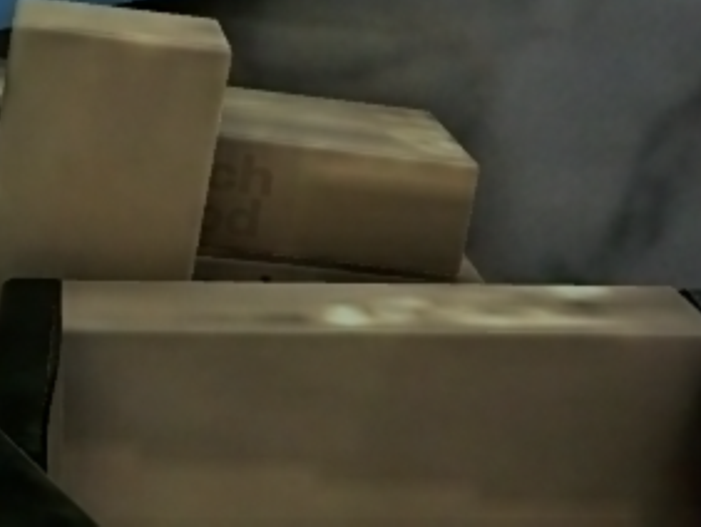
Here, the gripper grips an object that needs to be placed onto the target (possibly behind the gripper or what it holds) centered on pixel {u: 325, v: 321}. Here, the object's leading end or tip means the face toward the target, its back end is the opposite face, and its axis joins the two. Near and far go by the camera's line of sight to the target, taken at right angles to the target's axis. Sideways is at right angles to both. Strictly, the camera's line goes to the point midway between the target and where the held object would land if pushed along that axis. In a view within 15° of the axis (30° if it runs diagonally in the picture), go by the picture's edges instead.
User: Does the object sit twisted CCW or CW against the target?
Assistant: It sits twisted 6° CCW.
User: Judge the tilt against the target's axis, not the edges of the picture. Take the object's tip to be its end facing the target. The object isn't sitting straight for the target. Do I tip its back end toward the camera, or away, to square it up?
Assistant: Away
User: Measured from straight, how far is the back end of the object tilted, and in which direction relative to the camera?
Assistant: 4°, toward the camera
